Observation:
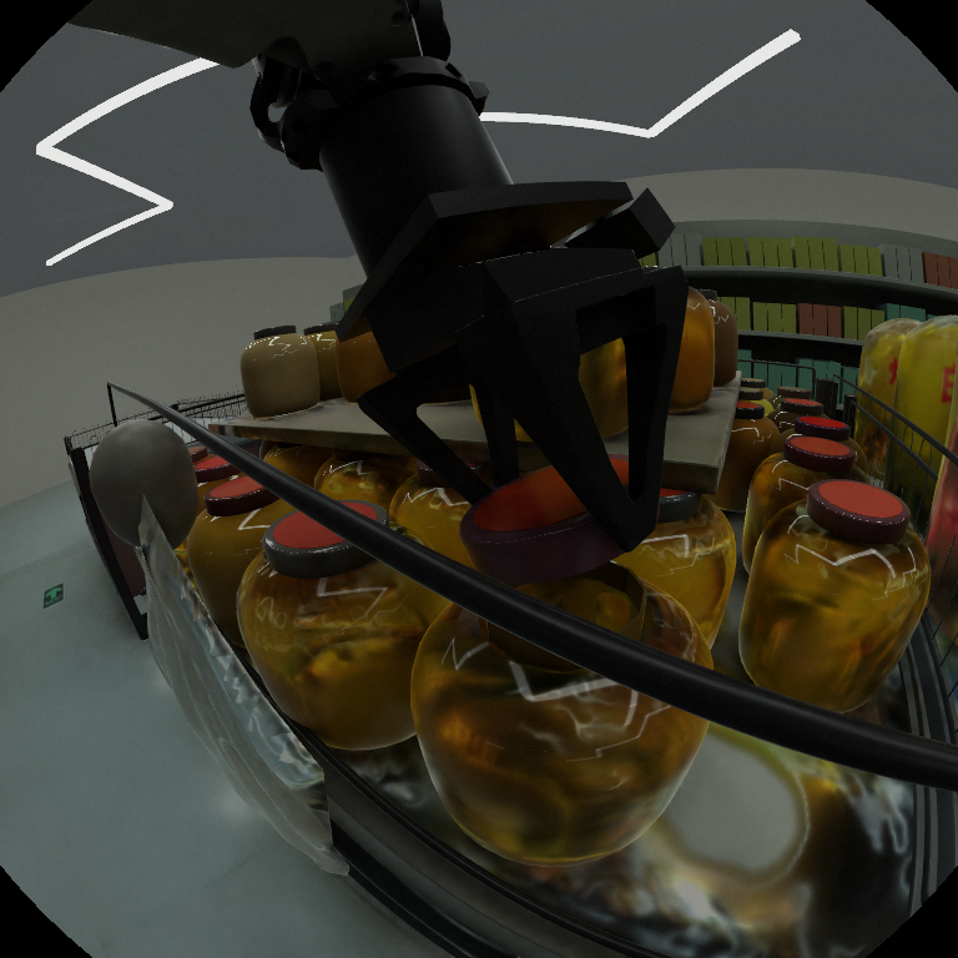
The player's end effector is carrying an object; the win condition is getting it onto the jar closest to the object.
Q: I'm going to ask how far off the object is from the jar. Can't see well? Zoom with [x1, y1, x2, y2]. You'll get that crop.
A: [420, 430, 720, 730]
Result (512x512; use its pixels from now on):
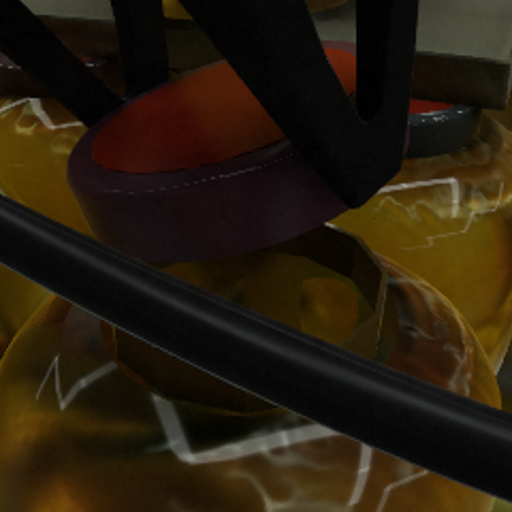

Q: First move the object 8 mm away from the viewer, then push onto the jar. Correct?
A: Not yet. That move goes the wrong way. Swing the object's back end 16 degrees to the right, pivoting on its lower end. Move the object 8 mm toward the viewer. Then push it straight on.
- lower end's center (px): [245, 165]
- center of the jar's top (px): [246, 275]
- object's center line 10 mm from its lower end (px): [231, 124]
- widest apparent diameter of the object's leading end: 336 px
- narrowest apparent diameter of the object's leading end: 138 px
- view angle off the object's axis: 67 degrees
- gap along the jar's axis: 23 mm
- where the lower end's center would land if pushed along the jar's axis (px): [245, 255]
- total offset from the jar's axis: 8 mm
